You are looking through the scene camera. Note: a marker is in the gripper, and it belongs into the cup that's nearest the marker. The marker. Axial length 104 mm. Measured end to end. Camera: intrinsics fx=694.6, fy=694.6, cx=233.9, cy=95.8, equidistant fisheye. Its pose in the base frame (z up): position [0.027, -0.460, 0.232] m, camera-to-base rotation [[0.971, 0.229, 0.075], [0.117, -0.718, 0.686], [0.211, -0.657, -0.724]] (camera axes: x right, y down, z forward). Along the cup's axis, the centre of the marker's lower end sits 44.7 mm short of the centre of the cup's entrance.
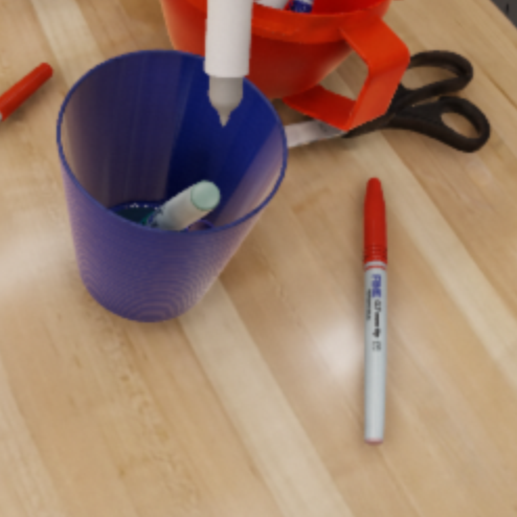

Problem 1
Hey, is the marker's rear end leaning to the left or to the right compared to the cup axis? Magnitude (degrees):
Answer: left, 13°
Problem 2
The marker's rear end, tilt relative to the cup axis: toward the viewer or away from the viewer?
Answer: away
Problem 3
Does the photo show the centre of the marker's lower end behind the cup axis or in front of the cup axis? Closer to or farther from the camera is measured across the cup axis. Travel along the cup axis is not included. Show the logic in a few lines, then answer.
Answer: Lower end at [223, 125], cup at [174, 132]
Gap along the axis ≈ 44.7 mm
Pushed straight in, it lands at [195, 213]
Its miss has a component of 72.1 px toward the viewer
Scale that way ≈ 2.41 px/mm
Offset = 72.1 / 2.41 = 29.9 mm
=> in front
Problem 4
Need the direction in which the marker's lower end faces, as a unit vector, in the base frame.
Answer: [0.19, -0.49, -0.85]
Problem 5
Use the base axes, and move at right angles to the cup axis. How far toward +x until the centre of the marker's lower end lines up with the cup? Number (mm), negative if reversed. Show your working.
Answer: Move to the right ≈ -13.9 mm, along [1.00, -0.05, 0.00]
Move away from the viewer ≈ 29.9 mm, along [0.05, 1.00, 0.00]
x: -13.9 × 1.0 + 29.9 × 0.05 = -12.4 mm
=> -12.4
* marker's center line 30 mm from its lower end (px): [228, 15]
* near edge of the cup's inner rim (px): [146, 226]
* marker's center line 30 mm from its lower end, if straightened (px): [248, 46]
